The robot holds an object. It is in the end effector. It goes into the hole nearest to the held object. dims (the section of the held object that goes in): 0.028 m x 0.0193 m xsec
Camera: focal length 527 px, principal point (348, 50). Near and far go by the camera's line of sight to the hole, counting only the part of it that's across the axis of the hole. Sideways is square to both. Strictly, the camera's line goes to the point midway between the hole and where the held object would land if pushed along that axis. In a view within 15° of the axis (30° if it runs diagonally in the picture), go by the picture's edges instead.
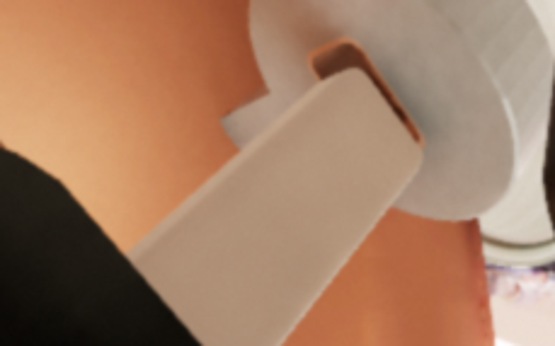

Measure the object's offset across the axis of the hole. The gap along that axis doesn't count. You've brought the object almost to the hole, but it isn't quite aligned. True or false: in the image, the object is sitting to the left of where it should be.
False

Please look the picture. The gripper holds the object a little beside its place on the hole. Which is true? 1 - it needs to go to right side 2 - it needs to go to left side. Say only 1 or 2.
2

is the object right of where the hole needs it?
yes
